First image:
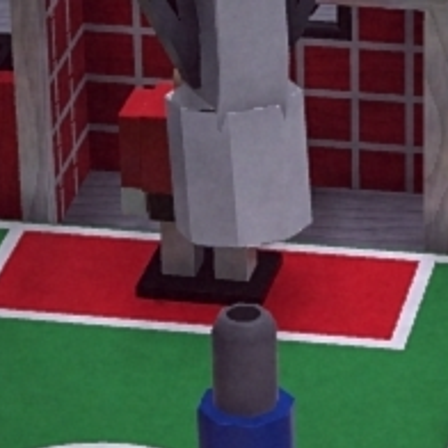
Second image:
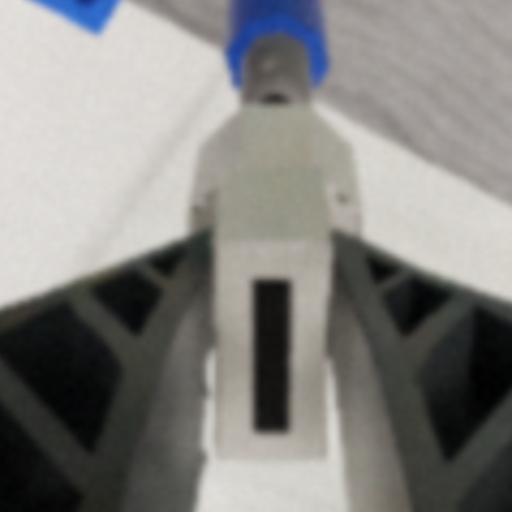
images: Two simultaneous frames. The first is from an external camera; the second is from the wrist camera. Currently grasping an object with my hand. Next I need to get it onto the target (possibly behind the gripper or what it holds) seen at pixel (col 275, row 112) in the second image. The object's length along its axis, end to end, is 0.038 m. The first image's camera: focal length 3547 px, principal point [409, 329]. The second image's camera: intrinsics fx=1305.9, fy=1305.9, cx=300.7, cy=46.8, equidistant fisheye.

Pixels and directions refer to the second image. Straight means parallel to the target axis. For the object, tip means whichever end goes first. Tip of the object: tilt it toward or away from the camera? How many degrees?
Toward, 8°
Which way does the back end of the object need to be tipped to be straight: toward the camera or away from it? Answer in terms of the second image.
The back end needs to be tipped away from the camera.
